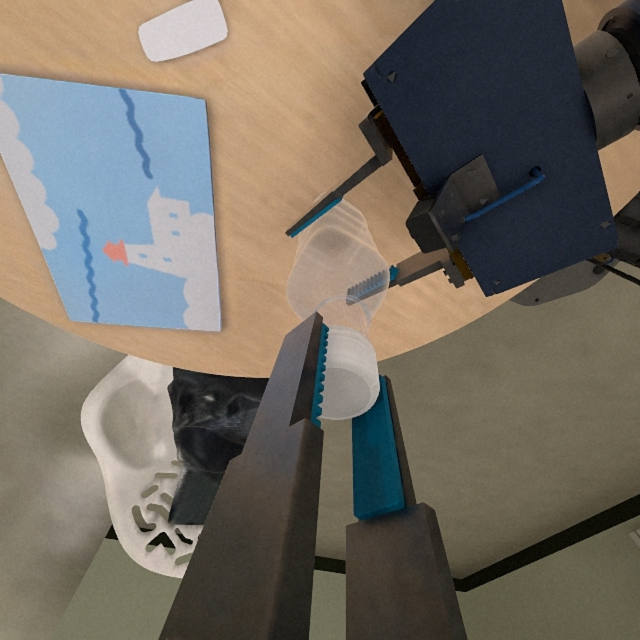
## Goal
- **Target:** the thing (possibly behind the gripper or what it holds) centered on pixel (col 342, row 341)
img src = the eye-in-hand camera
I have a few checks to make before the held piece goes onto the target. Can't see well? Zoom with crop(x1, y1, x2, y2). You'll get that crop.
crop(260, 260, 440, 440)
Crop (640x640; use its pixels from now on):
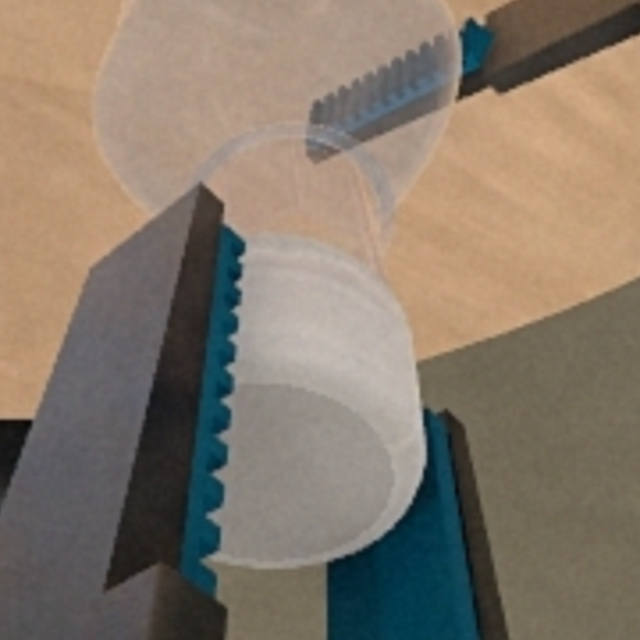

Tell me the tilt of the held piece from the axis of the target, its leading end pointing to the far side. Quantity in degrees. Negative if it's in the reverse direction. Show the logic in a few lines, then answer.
If it were straight, the held piece would be seen about 40° from end-on
It's seen about 41° from end-on
Its tail end leans 41 - 40 = 1° to the far side, so its leading end points to the near side
So: -1

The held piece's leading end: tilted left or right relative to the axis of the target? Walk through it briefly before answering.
Leading end at (268, 335)
20 mm back along its center line: (263, 464)
If it were straight, that would be at (276, 463)
The difference has a component of 13.5 px left
At about 9.84 px/mm, that's 13.5 / 9.84 = 1.4 mm
Its tail end leans asin(1.4 / 20) = 4° that way, so its leading end points right
So: right

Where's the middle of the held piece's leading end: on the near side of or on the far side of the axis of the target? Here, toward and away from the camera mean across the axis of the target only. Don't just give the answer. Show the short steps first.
Leading end at (268, 335), target at (291, 289)
Gap along the axis ≈ 18.4 mm
Pushed straight on, it lands at (263, 245)
Its miss has a component of 45.5 px to the near side
Scale that way ≈ 5.95 px/mm
Offset = 45.5 / 5.95 = 7.6 mm
So: near side
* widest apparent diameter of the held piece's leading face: 268 px
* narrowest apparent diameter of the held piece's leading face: 204 px
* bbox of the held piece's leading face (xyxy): [135, 224, 403, 430]
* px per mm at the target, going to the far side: 5.8
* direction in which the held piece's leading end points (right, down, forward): [0.07, -0.56, 0.83]
